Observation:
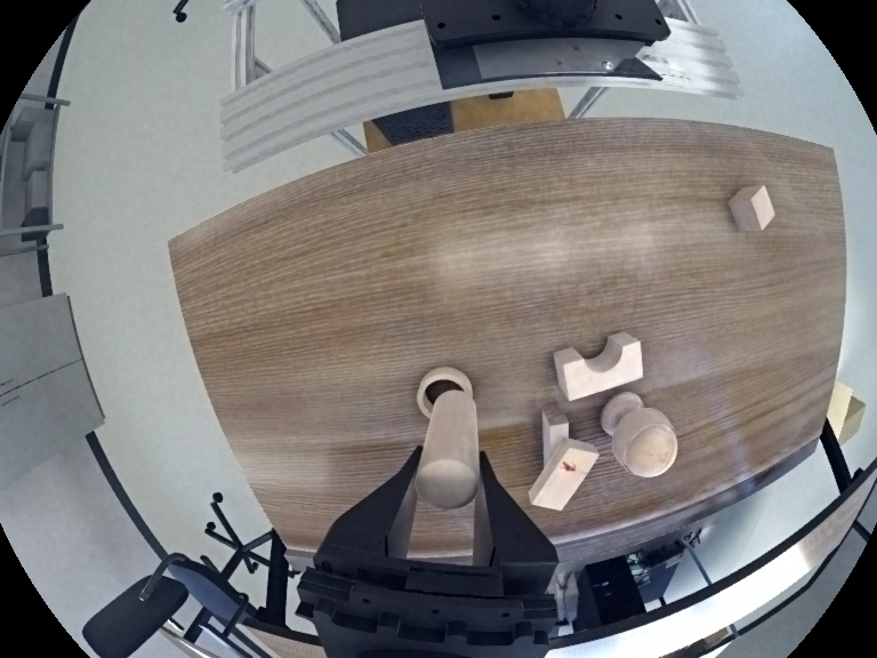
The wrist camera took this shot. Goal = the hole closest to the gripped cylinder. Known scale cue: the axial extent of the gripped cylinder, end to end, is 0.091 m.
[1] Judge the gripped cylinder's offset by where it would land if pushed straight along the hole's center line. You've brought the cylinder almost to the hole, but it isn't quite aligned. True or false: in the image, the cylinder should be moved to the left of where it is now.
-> True

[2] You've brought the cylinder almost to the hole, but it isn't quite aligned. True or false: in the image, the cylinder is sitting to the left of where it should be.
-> False

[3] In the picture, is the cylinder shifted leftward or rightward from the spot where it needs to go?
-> It's shifted rightward.

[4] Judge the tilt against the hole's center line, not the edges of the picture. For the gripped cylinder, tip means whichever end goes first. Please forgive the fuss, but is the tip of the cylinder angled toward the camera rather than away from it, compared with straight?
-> No

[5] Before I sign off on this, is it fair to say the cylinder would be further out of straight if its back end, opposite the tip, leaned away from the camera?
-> No
